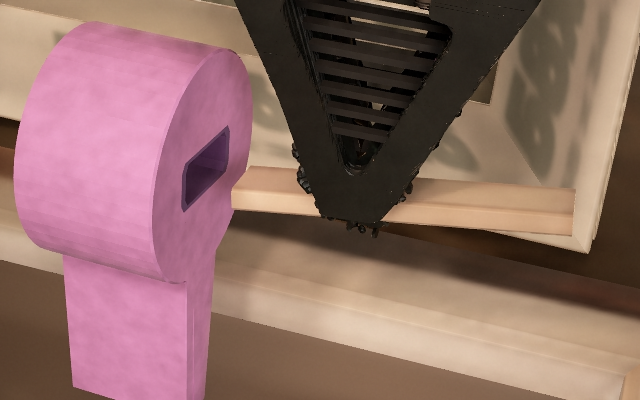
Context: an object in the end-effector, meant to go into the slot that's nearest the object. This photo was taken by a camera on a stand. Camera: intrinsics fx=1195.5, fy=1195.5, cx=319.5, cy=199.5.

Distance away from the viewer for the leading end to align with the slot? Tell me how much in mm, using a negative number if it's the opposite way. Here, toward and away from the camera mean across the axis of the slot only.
3.5
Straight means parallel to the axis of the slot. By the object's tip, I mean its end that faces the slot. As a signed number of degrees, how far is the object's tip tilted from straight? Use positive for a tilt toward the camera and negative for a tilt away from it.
+3°
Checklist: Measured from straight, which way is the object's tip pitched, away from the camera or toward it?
The tip is pitched 3° toward the camera.
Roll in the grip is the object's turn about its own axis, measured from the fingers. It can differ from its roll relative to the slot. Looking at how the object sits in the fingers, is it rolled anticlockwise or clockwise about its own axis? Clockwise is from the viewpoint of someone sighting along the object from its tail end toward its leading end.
Clockwise
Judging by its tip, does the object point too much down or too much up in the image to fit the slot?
down
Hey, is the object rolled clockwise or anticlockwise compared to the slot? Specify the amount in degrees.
Clockwise, 5 degrees
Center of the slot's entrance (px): [206, 167]
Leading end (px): [242, 186]
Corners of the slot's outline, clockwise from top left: [186, 166], [226, 129], [224, 169], [185, 208]
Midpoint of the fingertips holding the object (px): [356, 203]
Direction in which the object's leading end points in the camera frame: [-0.97, -0.08, 0.21]
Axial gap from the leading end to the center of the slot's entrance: 11.7 mm
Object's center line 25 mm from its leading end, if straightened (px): [336, 210]
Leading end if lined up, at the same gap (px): [248, 178]
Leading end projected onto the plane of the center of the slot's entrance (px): [199, 176]
